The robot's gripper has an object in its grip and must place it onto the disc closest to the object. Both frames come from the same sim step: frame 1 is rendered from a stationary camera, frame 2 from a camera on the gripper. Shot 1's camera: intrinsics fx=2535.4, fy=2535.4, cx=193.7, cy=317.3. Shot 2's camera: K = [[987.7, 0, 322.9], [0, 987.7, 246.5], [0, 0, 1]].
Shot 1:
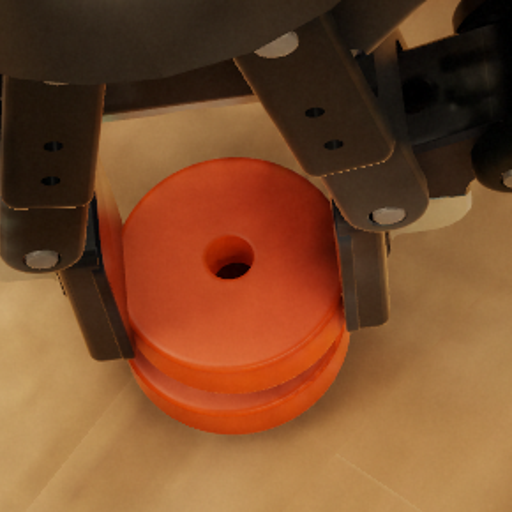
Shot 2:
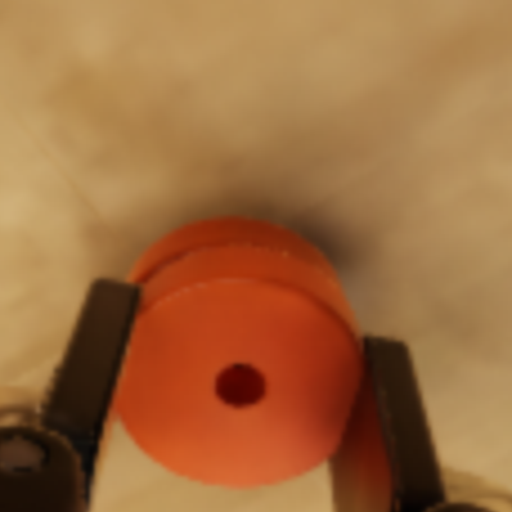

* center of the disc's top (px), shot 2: [231, 349]
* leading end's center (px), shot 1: [236, 288]
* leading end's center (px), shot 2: [242, 350]
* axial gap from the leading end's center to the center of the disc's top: 2.5 mm
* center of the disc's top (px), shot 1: [230, 306]
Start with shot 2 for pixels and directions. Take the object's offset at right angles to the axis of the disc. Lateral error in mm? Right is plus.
1.6 mm
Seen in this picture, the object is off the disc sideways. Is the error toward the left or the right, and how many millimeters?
Toward the right, 1.6 mm
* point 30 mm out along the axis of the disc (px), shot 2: [217, 483]
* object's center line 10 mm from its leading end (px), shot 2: [239, 389]
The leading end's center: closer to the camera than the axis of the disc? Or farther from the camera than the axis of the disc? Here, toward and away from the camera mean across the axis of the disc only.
closer
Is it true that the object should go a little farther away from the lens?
Yes
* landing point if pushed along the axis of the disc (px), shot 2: [242, 341]
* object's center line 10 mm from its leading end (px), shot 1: [230, 261]
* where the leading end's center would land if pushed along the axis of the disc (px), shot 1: [238, 294]
